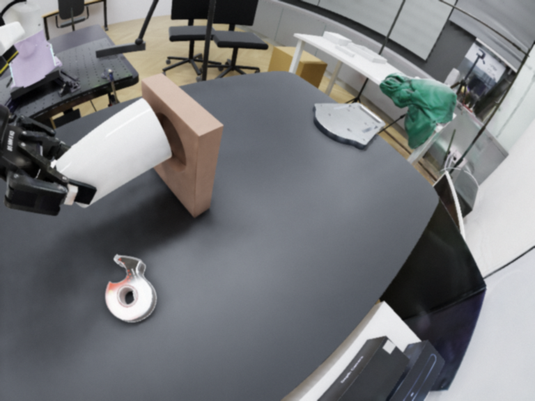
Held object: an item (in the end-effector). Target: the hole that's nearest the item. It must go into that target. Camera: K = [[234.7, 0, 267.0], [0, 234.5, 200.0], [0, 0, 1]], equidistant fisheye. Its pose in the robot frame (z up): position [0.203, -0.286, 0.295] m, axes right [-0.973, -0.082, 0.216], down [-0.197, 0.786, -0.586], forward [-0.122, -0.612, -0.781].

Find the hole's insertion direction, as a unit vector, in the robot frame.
[-0.61, -0.79, 0.00]
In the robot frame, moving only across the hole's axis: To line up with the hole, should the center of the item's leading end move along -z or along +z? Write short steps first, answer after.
Move toward the bottom of the picture ≈ 24.9 mm, along [-0.52, 0.40, -0.76]
Move to the far side ≈ 3.3 mm, along [0.60, -0.46, -0.65]
z: 24.9 × -0.76 + 3.3 × -0.65 = -21.1 mm
=> -z
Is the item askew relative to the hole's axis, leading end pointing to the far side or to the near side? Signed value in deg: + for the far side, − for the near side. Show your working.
If it were straight, the item would be seen about 71° from end-on
It's seen about 81° from end-on
Its tail end leans 81 - 71 = 10° to the far side, so its leading end points to the near side
=> -10
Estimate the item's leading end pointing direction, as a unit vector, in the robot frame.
[-0.65, -0.74, 0.18]
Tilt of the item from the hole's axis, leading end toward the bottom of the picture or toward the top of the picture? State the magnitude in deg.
up, 5°
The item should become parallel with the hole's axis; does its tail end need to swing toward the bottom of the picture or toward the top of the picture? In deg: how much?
up, 5°
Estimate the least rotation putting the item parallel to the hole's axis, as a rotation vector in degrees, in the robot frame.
[8, -6, 4]
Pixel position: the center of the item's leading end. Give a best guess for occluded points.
(155, 127)
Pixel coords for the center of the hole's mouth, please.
(168, 143)
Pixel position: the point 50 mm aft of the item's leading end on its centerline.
(121, 148)
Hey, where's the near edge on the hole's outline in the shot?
(180, 139)
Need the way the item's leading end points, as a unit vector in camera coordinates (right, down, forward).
[0.74, -0.55, 0.39]
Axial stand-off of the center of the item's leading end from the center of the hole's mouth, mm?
8.4 mm
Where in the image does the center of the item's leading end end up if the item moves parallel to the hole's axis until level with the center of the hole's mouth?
(161, 125)
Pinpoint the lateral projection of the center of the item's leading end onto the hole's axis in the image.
(162, 146)
